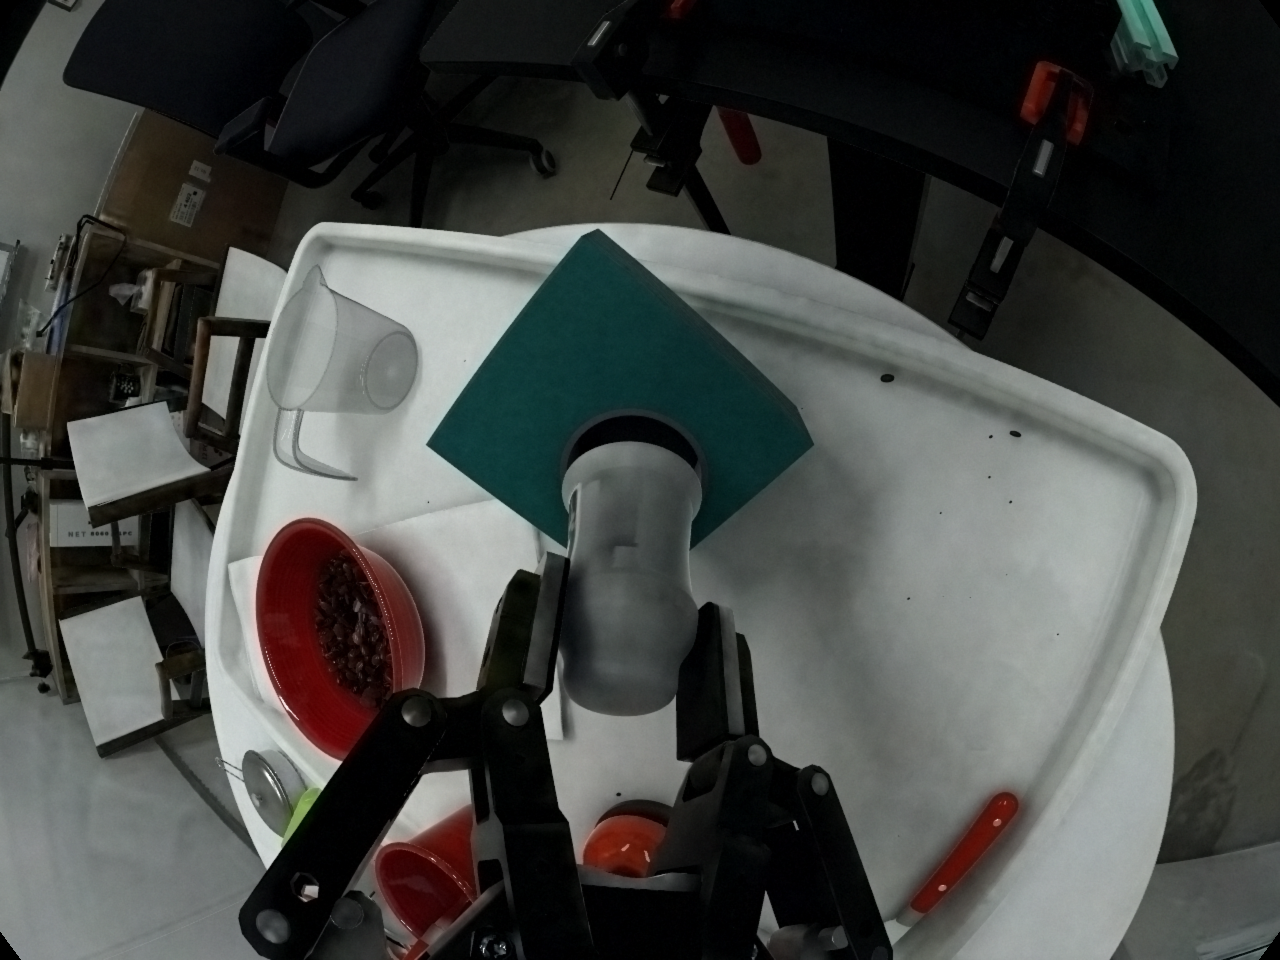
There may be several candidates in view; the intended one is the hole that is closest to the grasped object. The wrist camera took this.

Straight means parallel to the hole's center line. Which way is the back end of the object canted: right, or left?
It's canted right.

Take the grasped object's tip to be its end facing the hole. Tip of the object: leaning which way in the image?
Left

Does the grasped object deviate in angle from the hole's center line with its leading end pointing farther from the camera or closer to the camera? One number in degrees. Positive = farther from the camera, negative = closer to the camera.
-13.4

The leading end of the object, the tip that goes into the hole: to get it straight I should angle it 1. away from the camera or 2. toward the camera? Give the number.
1

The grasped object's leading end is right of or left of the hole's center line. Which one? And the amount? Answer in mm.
right, 0.3 mm
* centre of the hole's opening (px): [633, 477]
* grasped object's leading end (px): [631, 493]
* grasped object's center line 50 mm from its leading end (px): [623, 629]
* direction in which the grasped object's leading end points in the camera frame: [0.03, -0.70, 0.72]
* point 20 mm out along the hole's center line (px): [628, 510]
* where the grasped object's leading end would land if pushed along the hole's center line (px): [634, 477]
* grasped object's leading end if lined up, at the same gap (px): [630, 493]
